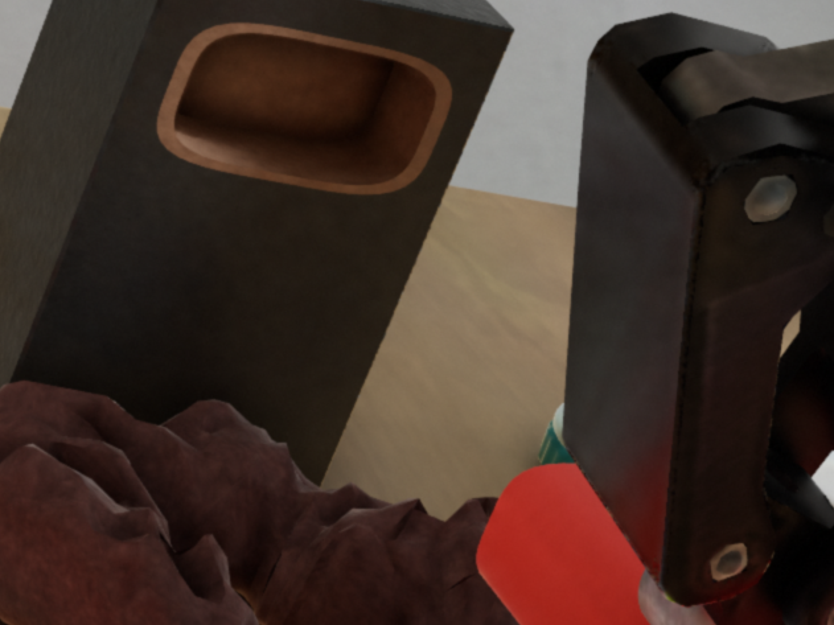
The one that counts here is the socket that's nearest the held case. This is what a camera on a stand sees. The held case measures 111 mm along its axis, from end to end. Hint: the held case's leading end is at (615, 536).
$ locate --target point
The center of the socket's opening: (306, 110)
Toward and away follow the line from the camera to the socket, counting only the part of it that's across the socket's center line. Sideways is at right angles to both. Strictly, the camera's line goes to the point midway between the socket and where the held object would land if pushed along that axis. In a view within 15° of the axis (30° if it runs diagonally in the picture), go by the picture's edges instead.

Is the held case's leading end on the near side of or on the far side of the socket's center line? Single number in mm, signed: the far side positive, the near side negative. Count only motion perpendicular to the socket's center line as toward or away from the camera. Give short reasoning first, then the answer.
Leading end at (615, 536), socket at (306, 110)
Gap along the axis ≈ 108.0 mm
Pushed straight in, it lands at (307, 161)
Its miss has a component of 39.2 px to the far side
Scale that way ≈ 5.2 px/mm
Offset = 39.2 / 5.2 = 7.5 mm
=> 7.5
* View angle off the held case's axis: 45°
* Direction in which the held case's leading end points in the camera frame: [-0.38, -0.45, 0.80]
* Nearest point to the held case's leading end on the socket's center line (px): (617, 480)
